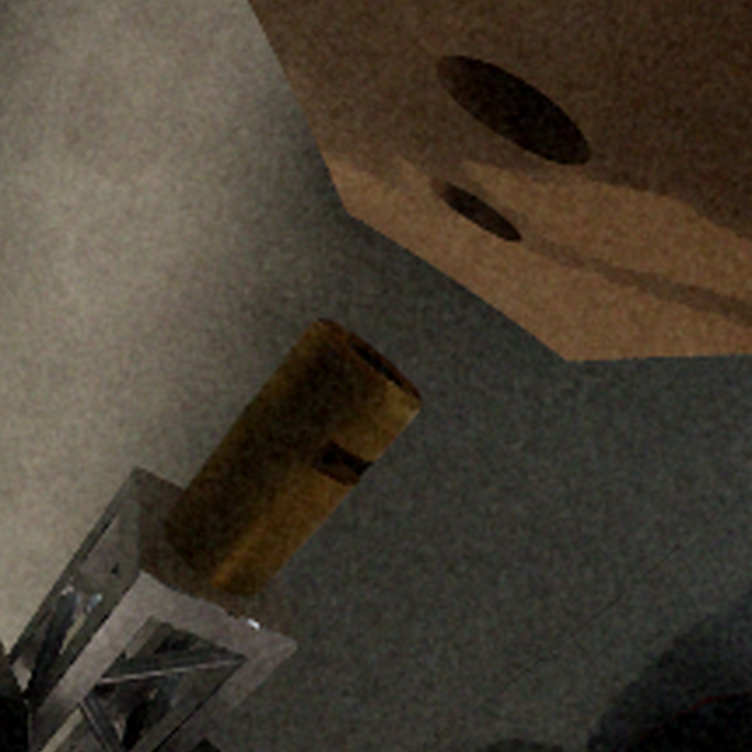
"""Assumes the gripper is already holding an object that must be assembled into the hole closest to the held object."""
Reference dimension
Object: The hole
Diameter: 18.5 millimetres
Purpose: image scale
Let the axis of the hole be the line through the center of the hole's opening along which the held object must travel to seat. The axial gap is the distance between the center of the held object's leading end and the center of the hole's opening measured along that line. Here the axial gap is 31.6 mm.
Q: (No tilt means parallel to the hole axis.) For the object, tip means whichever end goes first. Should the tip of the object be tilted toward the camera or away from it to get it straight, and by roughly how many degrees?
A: Away from the camera, 8°
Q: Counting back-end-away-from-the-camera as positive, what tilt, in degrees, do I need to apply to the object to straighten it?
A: -8 degrees
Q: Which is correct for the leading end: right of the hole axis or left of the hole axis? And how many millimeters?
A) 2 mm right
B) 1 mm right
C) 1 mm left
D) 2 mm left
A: A
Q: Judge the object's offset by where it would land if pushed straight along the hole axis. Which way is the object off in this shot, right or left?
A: It's off to the right.
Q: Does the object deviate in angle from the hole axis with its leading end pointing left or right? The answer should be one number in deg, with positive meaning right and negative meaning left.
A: 6
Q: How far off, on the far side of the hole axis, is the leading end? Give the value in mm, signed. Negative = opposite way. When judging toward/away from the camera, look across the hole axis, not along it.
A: 2
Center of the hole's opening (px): (512, 111)
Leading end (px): (373, 358)
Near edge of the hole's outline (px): (528, 83)
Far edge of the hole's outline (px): (498, 134)
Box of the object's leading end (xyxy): [317, 314, 426, 405]
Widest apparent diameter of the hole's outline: 181 px
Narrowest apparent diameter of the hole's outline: 59 px
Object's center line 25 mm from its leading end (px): (239, 521)
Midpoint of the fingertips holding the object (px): (68, 679)
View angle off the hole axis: 69°
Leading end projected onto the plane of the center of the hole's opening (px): (522, 124)
